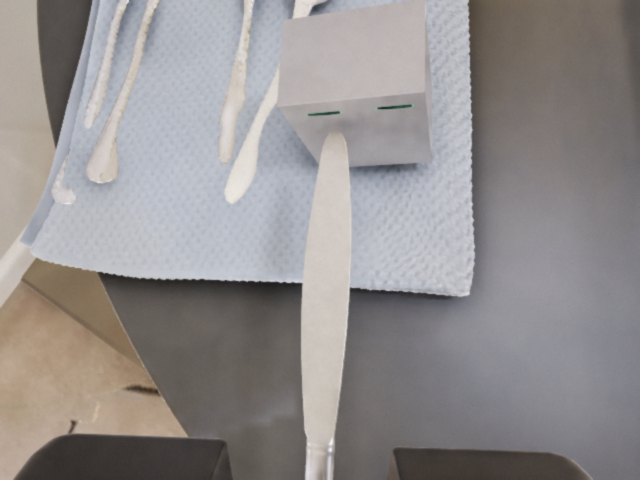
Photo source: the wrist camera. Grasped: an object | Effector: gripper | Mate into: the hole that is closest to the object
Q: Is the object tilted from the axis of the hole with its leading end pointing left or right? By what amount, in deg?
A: 0 deg
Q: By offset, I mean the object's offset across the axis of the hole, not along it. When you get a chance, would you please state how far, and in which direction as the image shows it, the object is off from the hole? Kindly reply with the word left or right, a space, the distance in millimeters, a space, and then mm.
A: right 4.8 mm
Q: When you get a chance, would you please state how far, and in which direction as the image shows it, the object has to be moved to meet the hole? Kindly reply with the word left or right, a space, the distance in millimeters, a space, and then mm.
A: left 4.8 mm
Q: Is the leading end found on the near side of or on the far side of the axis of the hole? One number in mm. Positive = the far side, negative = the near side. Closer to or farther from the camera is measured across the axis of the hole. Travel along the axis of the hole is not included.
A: 5.3
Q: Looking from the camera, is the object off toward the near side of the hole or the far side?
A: Far side
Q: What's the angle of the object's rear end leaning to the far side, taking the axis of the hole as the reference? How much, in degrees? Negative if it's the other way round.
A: -1
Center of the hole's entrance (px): [323, 113]
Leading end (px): [335, 130]
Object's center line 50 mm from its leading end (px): [329, 253]
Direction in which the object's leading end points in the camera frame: [0.05, -0.97, 0.25]
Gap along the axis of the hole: 4.3 mm
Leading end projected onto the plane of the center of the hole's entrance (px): [335, 121]
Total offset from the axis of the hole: 7.2 mm
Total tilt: 2 deg
